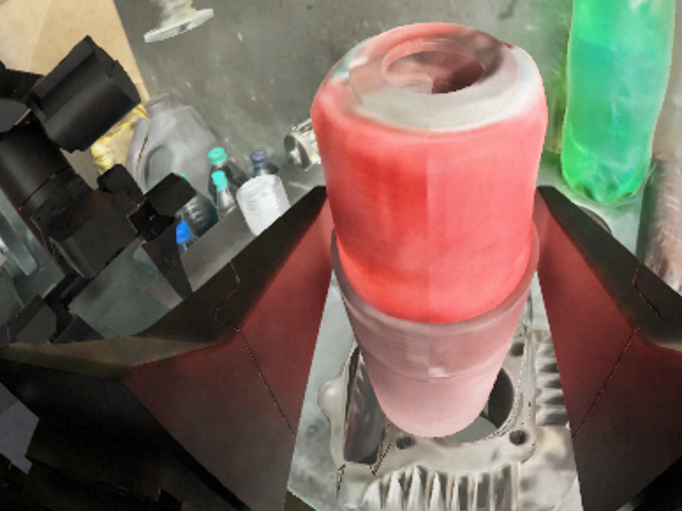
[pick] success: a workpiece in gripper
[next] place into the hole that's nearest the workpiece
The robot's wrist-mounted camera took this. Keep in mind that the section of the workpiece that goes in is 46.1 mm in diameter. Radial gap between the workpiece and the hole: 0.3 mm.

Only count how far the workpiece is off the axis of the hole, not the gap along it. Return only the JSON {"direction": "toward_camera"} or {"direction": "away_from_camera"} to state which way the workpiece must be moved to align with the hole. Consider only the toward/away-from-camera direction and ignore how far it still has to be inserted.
{"direction": "away_from_camera"}
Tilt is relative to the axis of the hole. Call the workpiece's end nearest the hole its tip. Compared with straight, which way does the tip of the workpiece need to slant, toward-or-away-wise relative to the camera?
Toward the camera
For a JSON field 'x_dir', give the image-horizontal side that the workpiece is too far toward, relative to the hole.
left
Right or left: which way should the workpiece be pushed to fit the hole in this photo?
It should be pushed to the right.
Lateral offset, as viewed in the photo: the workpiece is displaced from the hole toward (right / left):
Left
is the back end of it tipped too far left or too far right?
right
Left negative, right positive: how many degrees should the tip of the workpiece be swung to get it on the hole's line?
4°
